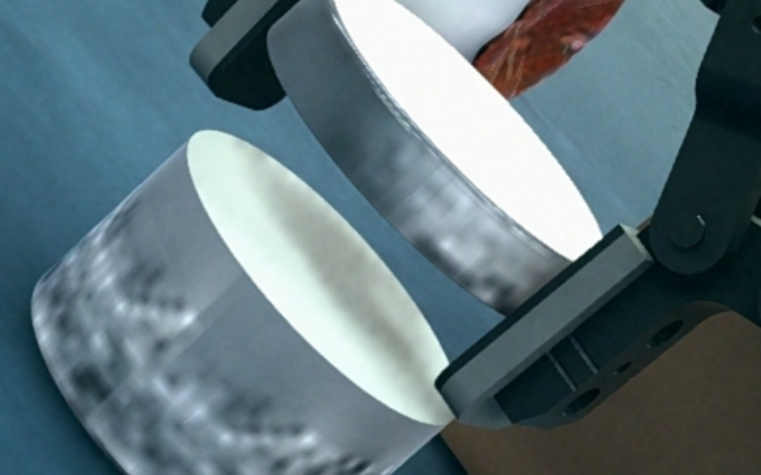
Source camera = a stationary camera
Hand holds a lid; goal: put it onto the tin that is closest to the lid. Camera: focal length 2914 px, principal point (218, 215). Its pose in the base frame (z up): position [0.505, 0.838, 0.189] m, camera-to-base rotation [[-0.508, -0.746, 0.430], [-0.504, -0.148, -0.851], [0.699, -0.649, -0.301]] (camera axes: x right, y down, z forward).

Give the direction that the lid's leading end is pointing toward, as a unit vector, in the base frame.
[-0.02, 0.00, -1.00]

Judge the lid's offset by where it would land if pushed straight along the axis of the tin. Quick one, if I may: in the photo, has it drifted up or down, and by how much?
Up, 2.5 mm

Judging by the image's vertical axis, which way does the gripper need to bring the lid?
Down

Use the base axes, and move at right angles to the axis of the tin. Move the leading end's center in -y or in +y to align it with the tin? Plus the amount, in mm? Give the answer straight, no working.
3.4 mm +y

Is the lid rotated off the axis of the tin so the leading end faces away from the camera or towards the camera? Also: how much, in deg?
0.5° towards

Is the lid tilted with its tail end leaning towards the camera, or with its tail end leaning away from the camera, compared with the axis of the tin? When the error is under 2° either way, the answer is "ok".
ok

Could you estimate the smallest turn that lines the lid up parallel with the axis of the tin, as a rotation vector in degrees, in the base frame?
[0, -1, 0]

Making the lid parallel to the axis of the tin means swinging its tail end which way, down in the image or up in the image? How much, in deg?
0.9° down

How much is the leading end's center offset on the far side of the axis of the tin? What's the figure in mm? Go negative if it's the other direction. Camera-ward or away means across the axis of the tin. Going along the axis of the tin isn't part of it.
+4.9

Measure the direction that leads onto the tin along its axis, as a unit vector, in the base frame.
[0.00, 0.00, -1.00]

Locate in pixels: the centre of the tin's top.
(325, 274)

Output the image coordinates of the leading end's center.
(412, 173)

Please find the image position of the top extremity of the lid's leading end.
(272, 25)

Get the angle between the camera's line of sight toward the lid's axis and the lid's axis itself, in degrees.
76.3

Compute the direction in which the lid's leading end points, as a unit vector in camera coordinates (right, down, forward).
[-0.69, 0.66, 0.29]

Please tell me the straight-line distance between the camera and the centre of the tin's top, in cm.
44.1 cm

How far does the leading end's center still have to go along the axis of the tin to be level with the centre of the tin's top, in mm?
19.3 mm
